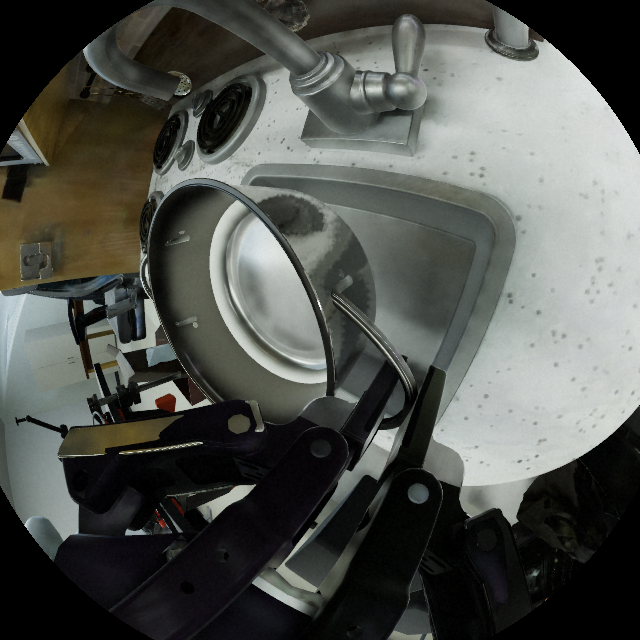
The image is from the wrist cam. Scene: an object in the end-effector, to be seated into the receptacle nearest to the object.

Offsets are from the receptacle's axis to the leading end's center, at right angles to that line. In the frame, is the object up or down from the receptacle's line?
It's down from the line in the frame.

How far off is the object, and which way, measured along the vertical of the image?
3.8 mm toward the bottom

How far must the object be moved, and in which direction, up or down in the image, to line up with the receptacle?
3.8 mm up

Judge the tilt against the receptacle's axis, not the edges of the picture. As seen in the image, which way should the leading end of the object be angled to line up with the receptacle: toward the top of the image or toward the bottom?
bottom

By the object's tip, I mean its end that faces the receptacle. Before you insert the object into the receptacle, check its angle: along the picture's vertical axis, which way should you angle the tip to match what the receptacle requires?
Down

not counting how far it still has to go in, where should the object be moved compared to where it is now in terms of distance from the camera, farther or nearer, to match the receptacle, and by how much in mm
farther, 7.6 mm
